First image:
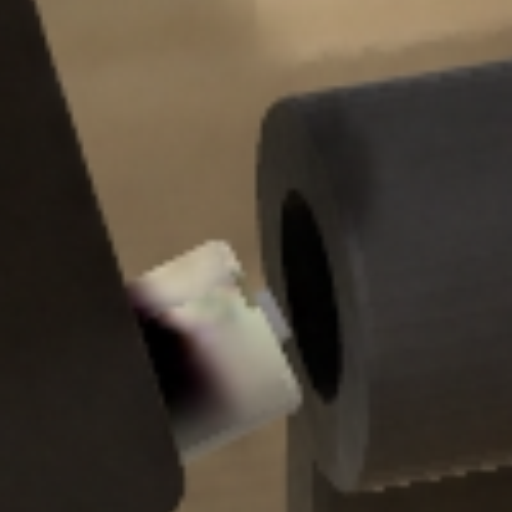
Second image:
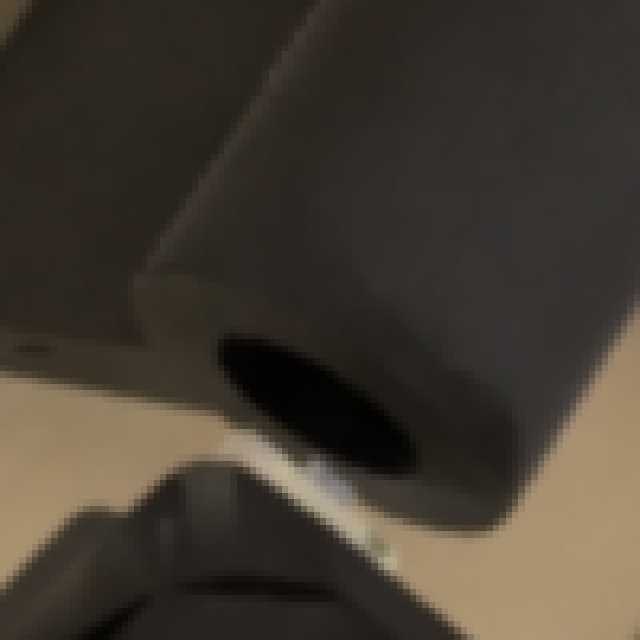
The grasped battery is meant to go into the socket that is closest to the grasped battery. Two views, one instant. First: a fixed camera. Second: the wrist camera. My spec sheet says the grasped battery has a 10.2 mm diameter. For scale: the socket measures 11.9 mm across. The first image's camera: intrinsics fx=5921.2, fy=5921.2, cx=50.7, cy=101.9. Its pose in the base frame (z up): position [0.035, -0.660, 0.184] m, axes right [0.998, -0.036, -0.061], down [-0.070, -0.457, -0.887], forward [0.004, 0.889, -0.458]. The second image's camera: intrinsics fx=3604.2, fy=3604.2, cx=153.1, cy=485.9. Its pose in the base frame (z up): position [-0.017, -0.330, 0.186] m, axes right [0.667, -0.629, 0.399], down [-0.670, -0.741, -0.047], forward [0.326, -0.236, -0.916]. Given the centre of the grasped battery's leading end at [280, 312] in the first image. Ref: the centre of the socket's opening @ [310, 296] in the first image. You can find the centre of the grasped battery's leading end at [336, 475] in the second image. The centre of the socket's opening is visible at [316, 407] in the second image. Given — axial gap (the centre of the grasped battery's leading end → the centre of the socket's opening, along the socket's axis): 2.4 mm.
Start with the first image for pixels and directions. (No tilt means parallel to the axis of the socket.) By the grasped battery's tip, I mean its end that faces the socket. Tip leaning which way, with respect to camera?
Toward the camera.
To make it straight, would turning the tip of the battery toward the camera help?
No
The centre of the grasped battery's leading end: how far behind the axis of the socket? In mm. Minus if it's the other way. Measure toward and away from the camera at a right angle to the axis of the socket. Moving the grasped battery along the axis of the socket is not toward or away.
-2.6
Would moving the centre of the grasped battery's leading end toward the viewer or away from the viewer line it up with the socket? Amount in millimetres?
Away, 2.6 mm
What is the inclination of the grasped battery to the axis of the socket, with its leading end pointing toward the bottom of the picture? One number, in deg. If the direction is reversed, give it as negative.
-16
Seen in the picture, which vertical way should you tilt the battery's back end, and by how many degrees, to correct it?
Up, 16°
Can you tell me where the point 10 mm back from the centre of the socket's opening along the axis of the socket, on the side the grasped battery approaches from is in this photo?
[135, 327]
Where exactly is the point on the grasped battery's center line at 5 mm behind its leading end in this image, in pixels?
[197, 352]
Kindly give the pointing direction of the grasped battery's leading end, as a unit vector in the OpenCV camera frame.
[0.90, -0.44, 0.01]
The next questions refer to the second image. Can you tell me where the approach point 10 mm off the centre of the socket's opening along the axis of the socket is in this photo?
[213, 570]
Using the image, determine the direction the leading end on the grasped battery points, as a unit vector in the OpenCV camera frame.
[0.64, -0.77, -0.04]
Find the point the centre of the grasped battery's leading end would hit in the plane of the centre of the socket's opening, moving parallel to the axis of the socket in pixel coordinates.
[360, 436]
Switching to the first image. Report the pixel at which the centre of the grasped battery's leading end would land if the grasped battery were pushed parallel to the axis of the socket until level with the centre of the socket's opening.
[322, 304]
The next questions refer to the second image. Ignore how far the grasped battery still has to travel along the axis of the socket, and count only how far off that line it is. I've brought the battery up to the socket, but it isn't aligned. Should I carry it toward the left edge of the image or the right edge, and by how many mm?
The left edge, 2.6 mm
